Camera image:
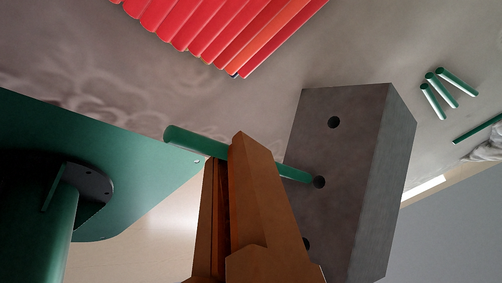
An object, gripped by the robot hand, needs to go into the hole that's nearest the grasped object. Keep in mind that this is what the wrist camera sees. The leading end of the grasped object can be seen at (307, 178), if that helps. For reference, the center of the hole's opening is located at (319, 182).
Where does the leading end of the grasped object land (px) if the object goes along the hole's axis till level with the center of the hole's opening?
(308, 178)
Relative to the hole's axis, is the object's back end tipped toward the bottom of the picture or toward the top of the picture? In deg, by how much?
Up, 1.2 degrees
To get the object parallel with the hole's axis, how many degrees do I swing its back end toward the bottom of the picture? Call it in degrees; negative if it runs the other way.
1.2
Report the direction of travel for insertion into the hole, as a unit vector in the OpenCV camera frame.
[0.70, 0.25, 0.67]
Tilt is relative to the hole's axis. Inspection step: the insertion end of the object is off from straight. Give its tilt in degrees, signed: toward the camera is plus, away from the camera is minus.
-3.8°
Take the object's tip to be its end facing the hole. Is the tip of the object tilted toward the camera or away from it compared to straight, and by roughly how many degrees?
Away from the camera, 3.8°
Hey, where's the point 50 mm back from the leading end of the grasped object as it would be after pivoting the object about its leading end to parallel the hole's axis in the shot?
(229, 157)
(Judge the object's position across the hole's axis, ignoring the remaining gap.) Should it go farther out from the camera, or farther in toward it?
Farther in toward the camera, 6 mm.
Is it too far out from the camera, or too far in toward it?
Too far out from the camera, 6 mm.
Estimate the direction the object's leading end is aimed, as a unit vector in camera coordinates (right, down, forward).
[0.65, 0.27, 0.71]
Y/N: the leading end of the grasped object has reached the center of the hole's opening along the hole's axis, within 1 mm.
Yes
